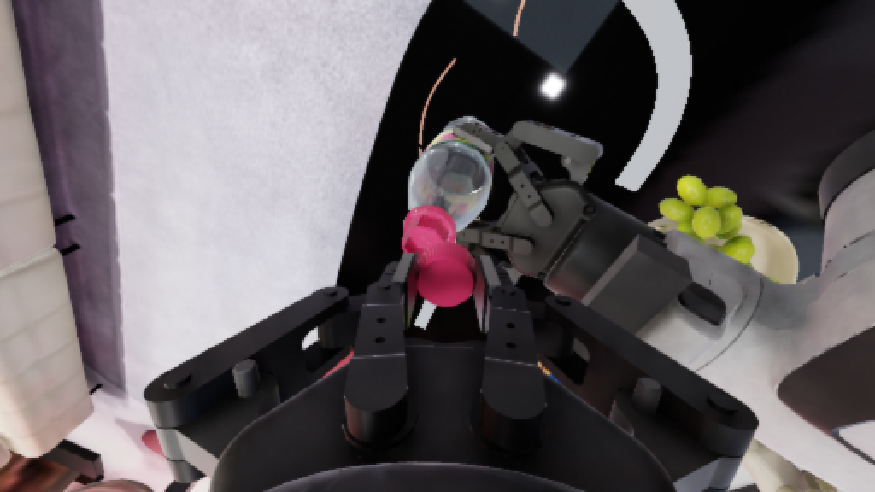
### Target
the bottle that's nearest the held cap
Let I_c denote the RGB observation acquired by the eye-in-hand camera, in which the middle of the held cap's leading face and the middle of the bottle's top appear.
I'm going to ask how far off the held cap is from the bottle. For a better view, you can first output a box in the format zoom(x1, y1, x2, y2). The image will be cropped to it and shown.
zoom(400, 180, 580, 360)
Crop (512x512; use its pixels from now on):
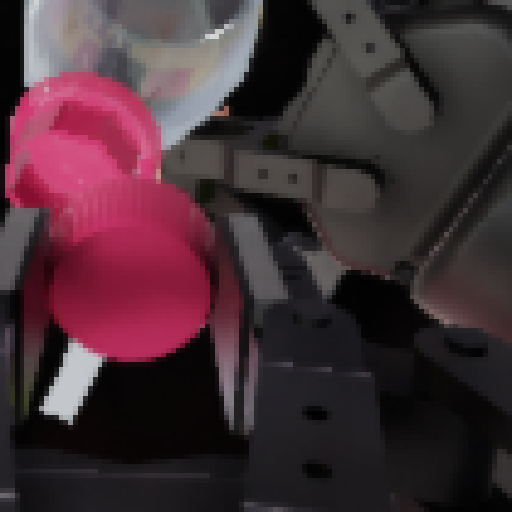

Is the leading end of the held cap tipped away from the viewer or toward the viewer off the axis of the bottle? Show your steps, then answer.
Leading end at (132, 249)
10 mm back along its center line: (131, 277)
If it were straight, that would be at (122, 281)
The difference has a component of 6.1 px toward the viewer
At about 4.48 px/mm, that's 6.1 / 4.48 = 1.4 mm
Its rear end leans asin(1.4 / 10) = 8° that way, so its leading end points away from the viewer
Final answer: away

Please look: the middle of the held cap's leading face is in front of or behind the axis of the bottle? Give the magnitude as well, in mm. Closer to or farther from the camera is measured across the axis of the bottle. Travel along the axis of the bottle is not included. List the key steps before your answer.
Leading end at (132, 249), bottle at (66, 187)
Gap along the axis ≈ 6.6 mm
Pushed straight on, it lands at (137, 230)
Its miss has a component of 16.8 px away from the viewer
Scale that way ≈ 4.31 px/mm
Offset = 16.8 / 4.31 = 3.9 mm
Final answer: behind, 3.9 mm

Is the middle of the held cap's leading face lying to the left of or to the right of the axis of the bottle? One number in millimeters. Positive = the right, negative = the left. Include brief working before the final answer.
Leading end at (132, 249), bottle at (66, 187)
Gap along the axis ≈ 6.6 mm
Pushed straight on, it lands at (137, 230)
Its miss has a component of 81.9 px to the right
Scale that way ≈ 5.27 px/mm
Offset = 81.9 / 5.27 = 15.5 mm
Final answer: 15.5

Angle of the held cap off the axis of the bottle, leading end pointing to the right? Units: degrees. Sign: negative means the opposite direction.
-6

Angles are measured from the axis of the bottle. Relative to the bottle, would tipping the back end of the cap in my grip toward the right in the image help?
No

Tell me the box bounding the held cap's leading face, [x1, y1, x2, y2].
[50, 176, 214, 317]

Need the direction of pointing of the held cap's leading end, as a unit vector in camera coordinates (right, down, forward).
[0.04, -0.43, 0.90]

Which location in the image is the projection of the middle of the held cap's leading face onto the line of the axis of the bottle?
(58, 205)
